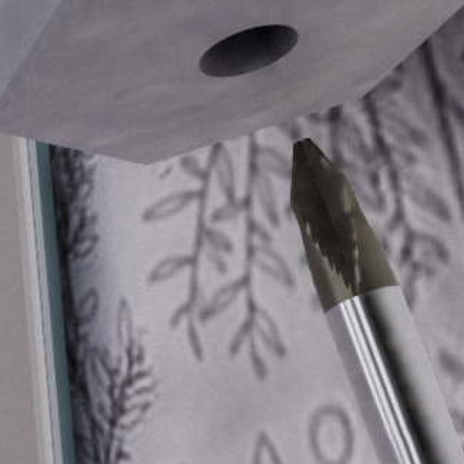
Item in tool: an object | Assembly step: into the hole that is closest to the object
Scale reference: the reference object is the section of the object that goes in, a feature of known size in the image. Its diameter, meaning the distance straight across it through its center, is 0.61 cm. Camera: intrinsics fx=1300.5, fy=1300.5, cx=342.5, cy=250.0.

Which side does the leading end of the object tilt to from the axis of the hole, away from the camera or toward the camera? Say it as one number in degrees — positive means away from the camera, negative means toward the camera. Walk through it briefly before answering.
Leading end at (302, 142)
20 mm back along its center line: (393, 385)
If it were straight, that would be at (389, 386)
The difference has a component of 0.5 px away from the camera
At about 1.7 px/mm, that's 0.5 / 1.7 = 0.3 mm
Its rear end leans asin(0.3 / 20) = 1° that way, so its leading end points toward the camera
Answer: -1
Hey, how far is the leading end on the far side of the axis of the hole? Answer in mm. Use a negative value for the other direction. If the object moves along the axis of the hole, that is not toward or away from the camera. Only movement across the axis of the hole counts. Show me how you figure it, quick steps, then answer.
Leading end at (302, 142), hole at (248, 51)
Gap along the axis ≈ 2.8 mm
Pushed straight in, it lands at (290, 109)
Its miss has a component of 68.1 px away from the camera
Scale that way ≈ 5.09 px/mm
Offset = 68.1 / 5.09 = 13.4 mm
Answer: 13.4
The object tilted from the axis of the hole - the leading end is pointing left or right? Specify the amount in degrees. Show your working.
Leading end at (302, 142)
20 mm back along its center line: (393, 385)
If it were straight, that would be at (389, 386)
The difference has a component of 4.5 px right
At about 13.59 px/mm, that's 4.5 / 13.59 = 0.3 mm
Its rear end leans asin(0.3 / 20) = 1° that way, so its leading end points left
Answer: 1° left
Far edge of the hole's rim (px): (255, 70)
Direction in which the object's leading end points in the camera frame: [-0.35, -0.91, 0.22]
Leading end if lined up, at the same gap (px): (262, 89)
